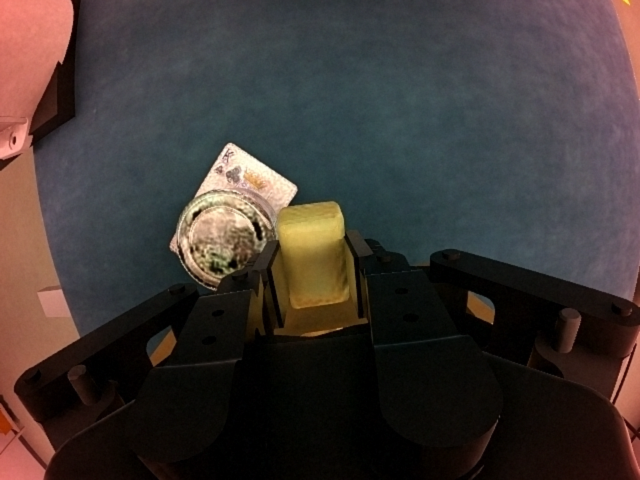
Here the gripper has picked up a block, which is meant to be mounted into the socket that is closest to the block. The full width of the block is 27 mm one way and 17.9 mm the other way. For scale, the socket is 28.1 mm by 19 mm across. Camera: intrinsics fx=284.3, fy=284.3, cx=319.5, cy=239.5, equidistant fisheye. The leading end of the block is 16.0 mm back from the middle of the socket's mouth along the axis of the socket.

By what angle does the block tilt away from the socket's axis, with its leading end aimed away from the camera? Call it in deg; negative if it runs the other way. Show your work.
If it were straight, the block would be seen about 65° from end-on
It's seen about 55° from end-on
Its tail end leans 65 - 55 = 10° towards the camera, so its leading end points away from the camera
Answer: 10
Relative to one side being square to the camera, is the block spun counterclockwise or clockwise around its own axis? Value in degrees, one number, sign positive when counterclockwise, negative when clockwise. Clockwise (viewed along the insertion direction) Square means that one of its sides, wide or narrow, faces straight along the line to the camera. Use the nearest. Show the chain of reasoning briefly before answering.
Across its leading end, its midline runs from (293, 301) to (348, 294)
Square to the camera, that would run from (293, 302) to (348, 294)
So it's rolled about 1° clockwise
Answer: -1
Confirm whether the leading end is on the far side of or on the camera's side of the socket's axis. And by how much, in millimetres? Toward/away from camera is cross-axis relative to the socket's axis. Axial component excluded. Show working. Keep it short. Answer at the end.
Leading end at (320, 298), socket at (328, 341)
Gap along the axis ≈ 16.0 mm
Pushed straight in, it lands at (325, 327)
Its miss has a component of 13.5 px away from the camera
Scale that way ≈ 1.14 px/mm
Offset = 13.5 / 1.14 = 11.8 mm
Answer: far side, 11.8 mm
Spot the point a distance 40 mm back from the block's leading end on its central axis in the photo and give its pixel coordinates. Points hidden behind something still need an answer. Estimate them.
(308, 215)
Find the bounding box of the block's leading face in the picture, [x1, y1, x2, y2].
[292, 286, 348, 311]
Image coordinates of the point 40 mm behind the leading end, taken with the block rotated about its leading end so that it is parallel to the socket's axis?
(307, 211)
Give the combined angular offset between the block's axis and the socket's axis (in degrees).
10 degrees
